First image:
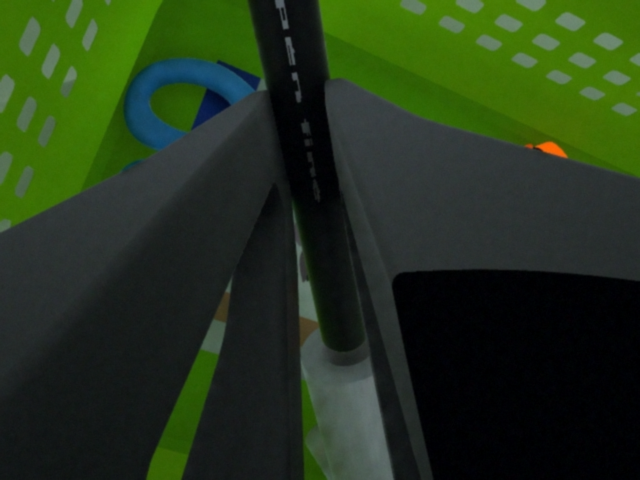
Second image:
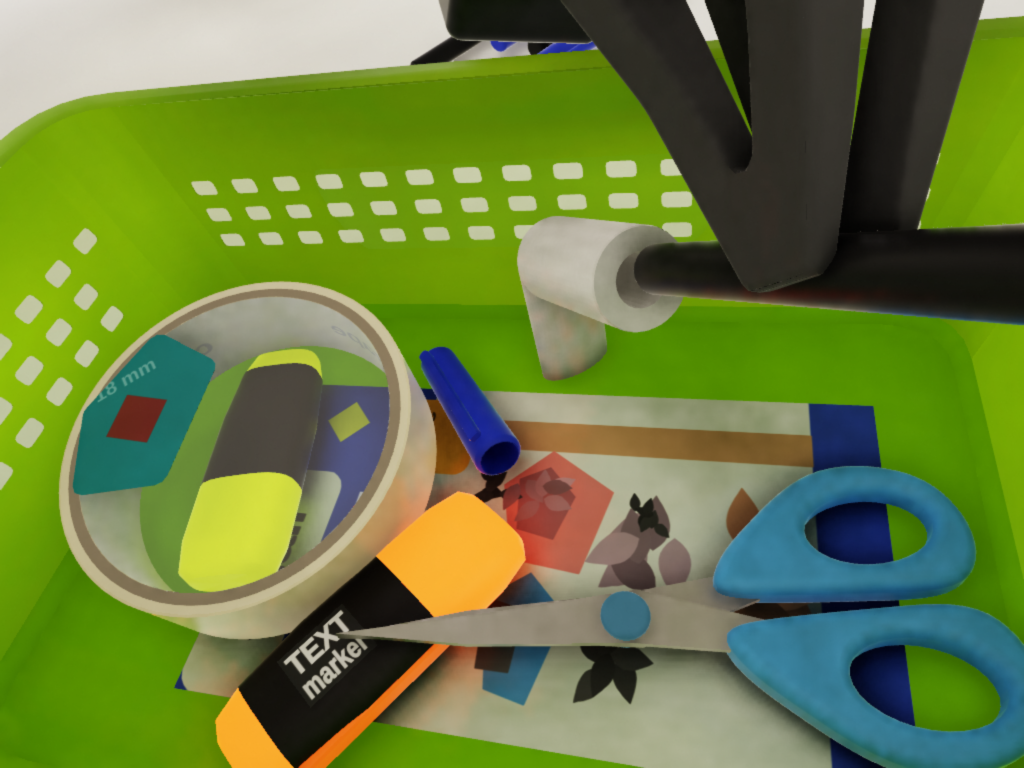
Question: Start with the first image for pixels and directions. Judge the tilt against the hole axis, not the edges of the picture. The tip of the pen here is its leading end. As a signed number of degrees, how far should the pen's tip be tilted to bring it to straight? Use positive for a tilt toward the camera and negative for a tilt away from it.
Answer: +6°

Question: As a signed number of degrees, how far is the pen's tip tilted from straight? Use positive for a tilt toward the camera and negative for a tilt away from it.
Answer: -6°

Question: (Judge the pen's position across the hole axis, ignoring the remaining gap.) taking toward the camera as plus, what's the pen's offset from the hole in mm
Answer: +2.5 mm
